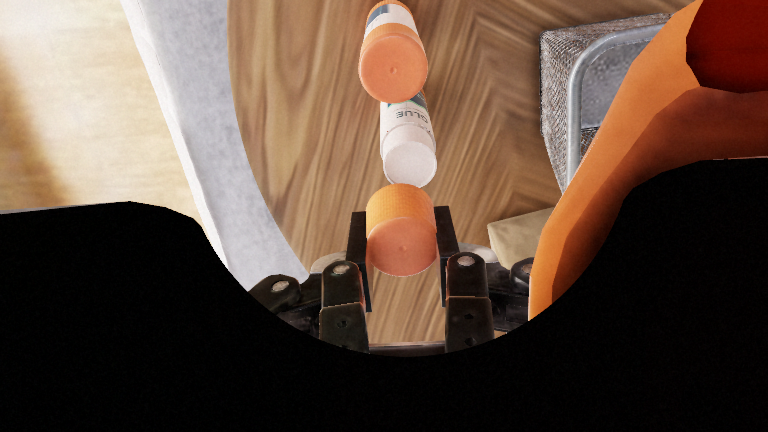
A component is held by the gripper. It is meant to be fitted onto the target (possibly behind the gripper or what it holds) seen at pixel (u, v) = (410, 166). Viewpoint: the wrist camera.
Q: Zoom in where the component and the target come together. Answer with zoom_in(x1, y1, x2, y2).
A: zoom_in(300, 100, 490, 290)
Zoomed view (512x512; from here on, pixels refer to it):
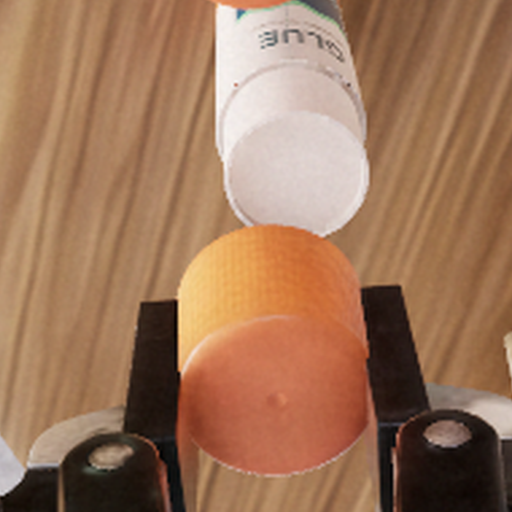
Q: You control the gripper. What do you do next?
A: Shift the component 6.0 mm right and 7.0 mm toward the camera. Then slide it straight on.
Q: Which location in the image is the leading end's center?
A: (269, 305)
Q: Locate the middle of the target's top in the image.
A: (296, 178)
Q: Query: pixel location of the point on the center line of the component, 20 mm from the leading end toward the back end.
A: (275, 381)
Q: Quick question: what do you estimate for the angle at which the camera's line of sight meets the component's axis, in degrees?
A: 31°
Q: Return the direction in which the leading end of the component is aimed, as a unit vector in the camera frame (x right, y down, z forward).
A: [-0.01, -0.52, 0.85]
